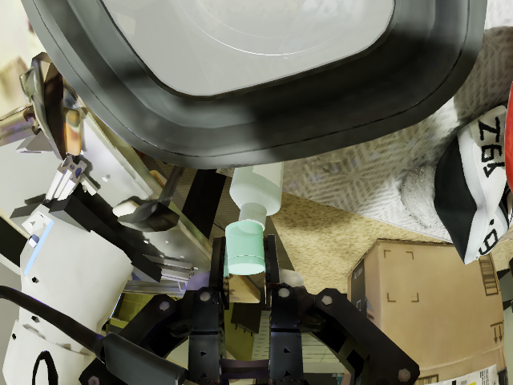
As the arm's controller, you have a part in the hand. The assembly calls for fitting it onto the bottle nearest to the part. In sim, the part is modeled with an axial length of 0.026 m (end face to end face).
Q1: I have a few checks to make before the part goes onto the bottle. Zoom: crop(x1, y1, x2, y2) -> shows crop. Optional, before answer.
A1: crop(180, 190, 310, 320)
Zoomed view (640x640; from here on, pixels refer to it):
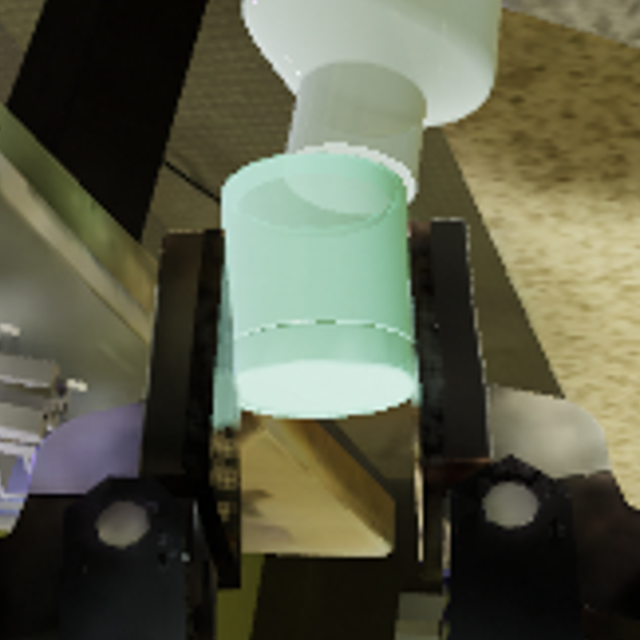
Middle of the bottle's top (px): (349, 180)
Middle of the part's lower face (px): (313, 192)
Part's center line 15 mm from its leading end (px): (317, 307)
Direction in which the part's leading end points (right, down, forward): [-0.05, -0.83, 0.55]
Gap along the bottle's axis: 7.5 mm
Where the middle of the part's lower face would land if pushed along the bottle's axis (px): (322, 141)

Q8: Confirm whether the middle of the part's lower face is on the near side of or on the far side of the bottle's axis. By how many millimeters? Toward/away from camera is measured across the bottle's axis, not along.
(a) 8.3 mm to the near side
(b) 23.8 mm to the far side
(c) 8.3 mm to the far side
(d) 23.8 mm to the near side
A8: a

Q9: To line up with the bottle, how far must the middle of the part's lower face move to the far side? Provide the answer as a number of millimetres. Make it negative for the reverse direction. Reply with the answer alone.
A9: 8.3

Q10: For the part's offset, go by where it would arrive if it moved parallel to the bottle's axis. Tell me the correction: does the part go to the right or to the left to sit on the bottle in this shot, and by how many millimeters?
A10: To the right, 4.1 millimeters

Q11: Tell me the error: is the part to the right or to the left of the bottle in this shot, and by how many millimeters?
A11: To the left, 4.1 millimeters

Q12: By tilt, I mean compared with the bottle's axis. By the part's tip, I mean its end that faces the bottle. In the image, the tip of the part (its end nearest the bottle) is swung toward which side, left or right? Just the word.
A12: left

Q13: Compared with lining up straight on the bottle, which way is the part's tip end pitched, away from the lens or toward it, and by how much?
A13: Toward the lens, 4°

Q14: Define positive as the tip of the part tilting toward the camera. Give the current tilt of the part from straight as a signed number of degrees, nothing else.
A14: 4
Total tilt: 11 degrees
